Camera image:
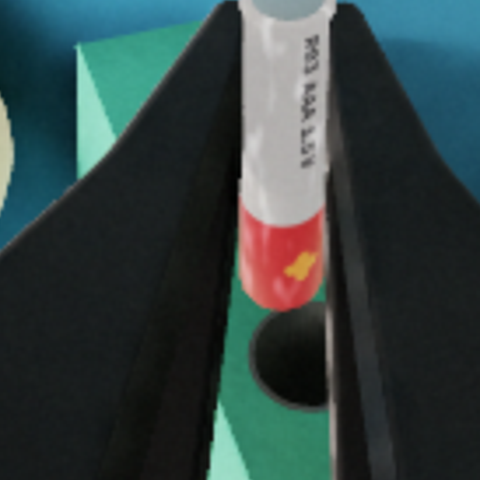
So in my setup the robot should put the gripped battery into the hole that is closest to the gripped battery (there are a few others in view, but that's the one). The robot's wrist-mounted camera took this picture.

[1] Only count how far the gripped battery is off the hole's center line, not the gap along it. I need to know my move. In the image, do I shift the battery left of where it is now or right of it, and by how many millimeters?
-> Right of it, 4.2 mm

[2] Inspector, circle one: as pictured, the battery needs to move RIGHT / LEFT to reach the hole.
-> Right

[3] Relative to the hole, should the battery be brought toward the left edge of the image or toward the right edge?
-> It should be brought toward the right edge.

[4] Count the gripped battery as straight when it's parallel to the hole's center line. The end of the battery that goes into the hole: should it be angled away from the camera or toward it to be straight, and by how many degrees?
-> Toward the camera, 11°

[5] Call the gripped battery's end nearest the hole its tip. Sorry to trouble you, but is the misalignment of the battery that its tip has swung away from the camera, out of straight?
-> Yes

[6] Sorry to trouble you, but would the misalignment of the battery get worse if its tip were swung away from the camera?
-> Yes
